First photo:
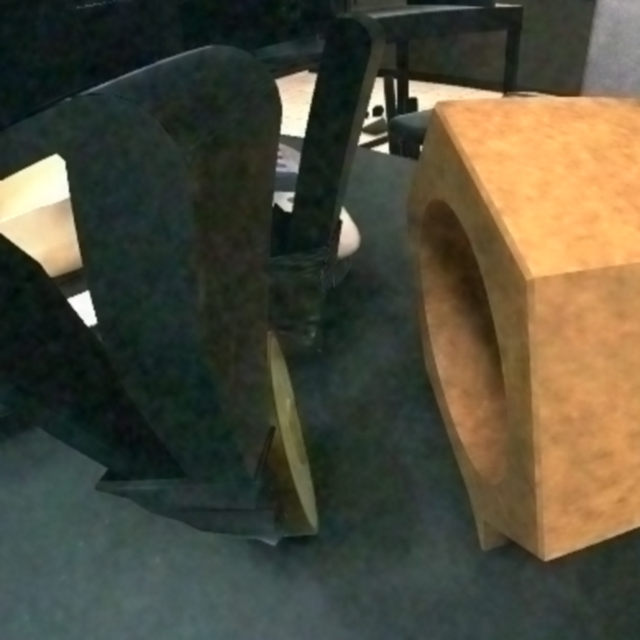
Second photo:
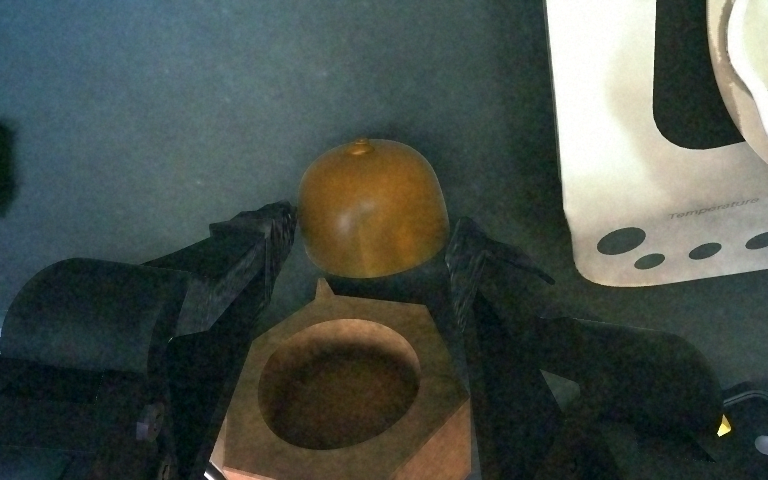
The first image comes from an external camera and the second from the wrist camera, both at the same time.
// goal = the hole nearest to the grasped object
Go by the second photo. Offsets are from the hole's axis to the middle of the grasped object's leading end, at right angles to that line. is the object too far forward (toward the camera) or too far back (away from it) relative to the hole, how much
too far back, 23.1 mm

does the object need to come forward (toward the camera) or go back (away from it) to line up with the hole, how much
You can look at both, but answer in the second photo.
forward, 23.1 mm

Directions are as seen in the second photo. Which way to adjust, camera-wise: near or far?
Near.

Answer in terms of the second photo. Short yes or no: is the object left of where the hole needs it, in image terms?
No

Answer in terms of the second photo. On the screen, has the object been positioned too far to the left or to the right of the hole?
It has been positioned too far to the right.
